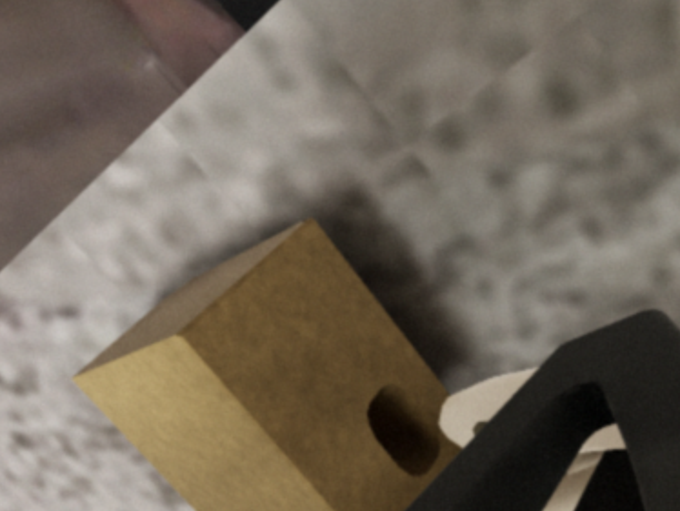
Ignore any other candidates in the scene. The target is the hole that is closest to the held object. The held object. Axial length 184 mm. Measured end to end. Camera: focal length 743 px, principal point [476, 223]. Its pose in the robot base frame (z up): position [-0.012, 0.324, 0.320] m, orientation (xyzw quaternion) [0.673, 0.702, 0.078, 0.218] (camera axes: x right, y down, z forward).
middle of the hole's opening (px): [405, 430]
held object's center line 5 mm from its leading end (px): [472, 422]
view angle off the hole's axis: 38°
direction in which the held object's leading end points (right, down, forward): [-0.70, 0.28, 0.66]
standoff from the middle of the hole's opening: 4.5 mm
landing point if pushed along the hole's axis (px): [430, 428]

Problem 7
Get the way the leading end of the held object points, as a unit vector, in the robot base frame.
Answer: [0.53, -0.78, -0.33]

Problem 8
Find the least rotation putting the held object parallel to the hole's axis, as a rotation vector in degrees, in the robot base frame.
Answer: [1, 1, 0]

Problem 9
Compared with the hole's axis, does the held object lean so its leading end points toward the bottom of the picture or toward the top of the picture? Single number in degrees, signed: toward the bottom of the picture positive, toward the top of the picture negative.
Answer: 1

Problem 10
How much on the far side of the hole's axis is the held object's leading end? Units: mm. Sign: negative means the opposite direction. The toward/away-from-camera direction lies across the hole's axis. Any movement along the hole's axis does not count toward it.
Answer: 4.9
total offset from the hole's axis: 4.9 mm
